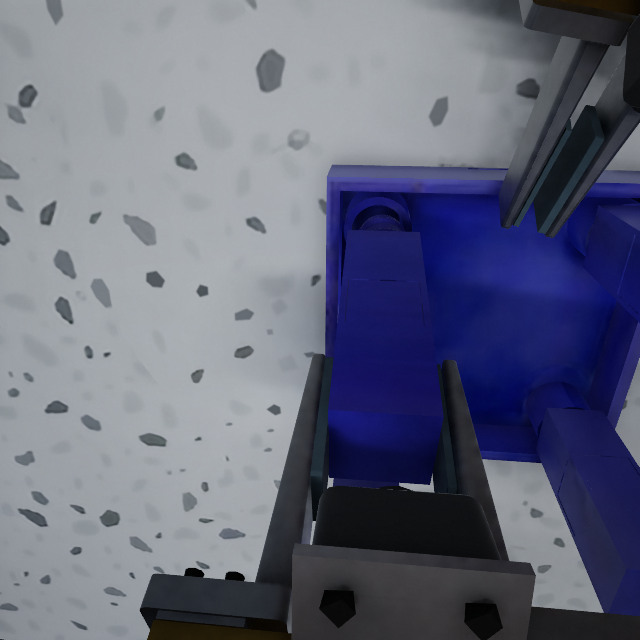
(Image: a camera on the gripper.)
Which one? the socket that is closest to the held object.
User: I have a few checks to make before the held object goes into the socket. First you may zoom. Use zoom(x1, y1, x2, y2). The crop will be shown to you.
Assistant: zoom(260, 170, 450, 360)
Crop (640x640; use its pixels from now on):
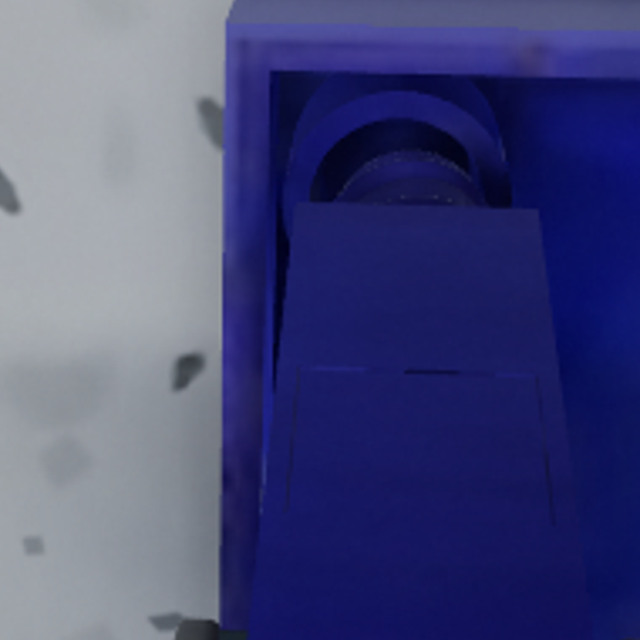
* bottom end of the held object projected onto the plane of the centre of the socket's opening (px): (408, 205)
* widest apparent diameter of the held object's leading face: 148 px
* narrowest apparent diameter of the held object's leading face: 131 px
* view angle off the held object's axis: 28.1°

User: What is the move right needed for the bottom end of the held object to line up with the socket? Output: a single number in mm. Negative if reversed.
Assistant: -1.8

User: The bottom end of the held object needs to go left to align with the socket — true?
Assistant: yes

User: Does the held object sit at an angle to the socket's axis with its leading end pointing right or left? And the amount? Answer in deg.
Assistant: right, 0.7°
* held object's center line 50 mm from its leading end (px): (409, 418)

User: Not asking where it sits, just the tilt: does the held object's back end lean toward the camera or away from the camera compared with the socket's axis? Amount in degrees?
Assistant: away, 10.8°

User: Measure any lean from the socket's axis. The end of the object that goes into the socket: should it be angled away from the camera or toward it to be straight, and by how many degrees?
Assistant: Away from the camera, 10.8°
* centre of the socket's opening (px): (396, 205)
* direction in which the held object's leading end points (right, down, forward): [0.09, -0.61, 0.79]
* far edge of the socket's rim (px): (398, 288)
